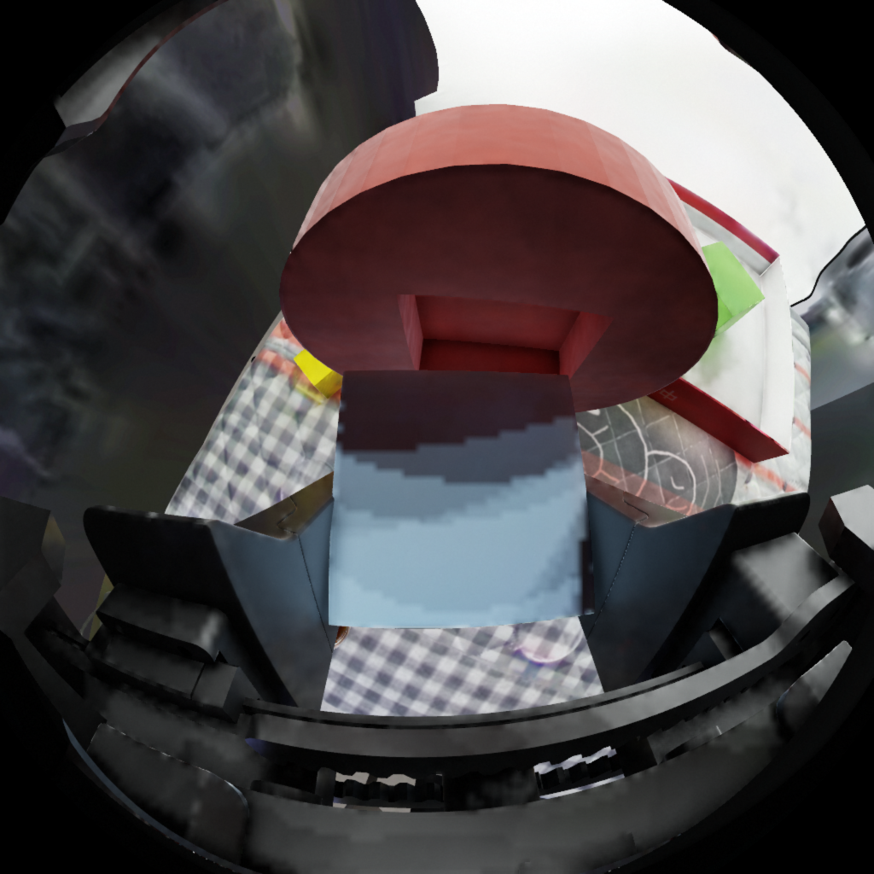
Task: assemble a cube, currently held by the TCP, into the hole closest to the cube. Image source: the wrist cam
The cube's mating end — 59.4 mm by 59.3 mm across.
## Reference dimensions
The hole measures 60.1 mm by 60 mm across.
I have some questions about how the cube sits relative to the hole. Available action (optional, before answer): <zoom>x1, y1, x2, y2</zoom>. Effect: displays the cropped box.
<zoom>250, 250, 760, 760</zoom>
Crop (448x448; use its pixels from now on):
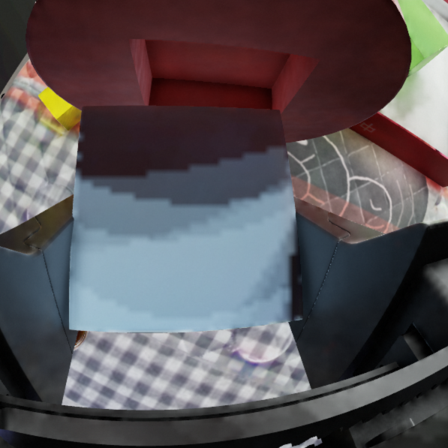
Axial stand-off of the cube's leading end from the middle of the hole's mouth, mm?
22 mm
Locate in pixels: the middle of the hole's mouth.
[217, 90]
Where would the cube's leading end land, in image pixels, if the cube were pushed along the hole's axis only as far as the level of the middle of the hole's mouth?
[181, 91]
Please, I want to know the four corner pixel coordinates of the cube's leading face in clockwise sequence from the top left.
[80, 105], [281, 108], [234, 171], [106, 172]
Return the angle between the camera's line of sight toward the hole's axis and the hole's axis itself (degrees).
63 degrees
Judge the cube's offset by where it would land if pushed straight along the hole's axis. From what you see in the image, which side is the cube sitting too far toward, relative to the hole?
The left
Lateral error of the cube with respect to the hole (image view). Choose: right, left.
Left
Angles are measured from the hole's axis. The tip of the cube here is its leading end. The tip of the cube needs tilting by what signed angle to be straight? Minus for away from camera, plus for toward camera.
+7°
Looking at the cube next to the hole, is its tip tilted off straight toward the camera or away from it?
Its tip is tilted off away from the camera.
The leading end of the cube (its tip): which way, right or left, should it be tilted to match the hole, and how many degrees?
Right, 7°
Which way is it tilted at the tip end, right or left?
left
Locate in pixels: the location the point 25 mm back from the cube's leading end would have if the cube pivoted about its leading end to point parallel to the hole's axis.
[169, 214]
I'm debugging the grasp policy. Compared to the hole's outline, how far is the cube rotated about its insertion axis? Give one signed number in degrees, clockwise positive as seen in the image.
5°
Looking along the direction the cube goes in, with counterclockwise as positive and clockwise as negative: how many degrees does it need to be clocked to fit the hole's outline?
5°
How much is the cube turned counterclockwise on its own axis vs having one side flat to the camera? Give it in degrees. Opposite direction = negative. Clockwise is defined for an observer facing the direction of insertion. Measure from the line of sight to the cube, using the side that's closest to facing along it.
-5
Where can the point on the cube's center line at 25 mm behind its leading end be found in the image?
[178, 213]
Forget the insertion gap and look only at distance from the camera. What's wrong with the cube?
Too far from the camera.
